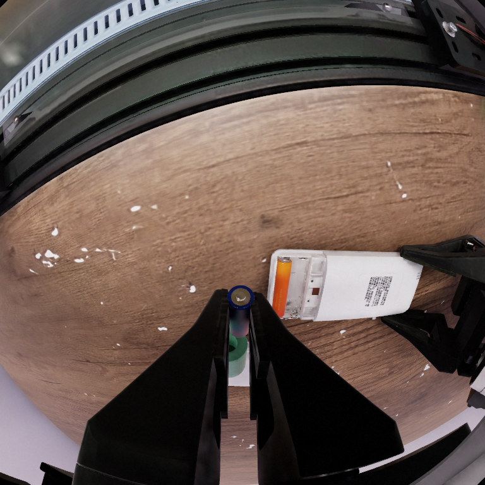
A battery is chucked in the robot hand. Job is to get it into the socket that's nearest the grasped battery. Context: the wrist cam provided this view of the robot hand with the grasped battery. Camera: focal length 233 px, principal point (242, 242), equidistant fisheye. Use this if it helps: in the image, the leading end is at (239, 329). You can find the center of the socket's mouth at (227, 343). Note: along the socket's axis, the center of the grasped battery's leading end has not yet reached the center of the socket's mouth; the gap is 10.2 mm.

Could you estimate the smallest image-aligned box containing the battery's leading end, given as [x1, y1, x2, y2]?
[229, 320, 248, 338]
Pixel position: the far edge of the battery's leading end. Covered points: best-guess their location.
(238, 320)
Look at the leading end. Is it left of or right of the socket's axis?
right
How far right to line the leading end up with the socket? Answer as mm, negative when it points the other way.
-6.9
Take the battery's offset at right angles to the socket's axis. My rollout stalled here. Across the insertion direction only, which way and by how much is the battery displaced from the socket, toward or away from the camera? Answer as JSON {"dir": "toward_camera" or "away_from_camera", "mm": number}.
{"dir": "away_from_camera", "mm": 3.8}
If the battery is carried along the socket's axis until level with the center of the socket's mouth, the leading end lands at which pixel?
(239, 336)
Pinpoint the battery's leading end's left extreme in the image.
(229, 329)
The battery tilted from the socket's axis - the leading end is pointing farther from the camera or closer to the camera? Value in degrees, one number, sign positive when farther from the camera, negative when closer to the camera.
9.8
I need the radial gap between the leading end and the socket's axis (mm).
7.9
